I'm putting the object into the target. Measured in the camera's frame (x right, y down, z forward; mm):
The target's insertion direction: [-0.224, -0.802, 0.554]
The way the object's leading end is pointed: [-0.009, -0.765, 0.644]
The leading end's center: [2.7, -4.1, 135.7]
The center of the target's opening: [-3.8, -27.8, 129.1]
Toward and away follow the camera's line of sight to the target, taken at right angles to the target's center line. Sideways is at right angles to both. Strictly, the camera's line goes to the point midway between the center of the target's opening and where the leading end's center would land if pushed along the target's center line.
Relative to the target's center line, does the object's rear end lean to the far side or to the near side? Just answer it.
near side
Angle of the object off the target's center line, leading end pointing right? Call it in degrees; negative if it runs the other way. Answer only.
+11
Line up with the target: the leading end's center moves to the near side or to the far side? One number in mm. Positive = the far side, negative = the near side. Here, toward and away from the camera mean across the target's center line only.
-19.1
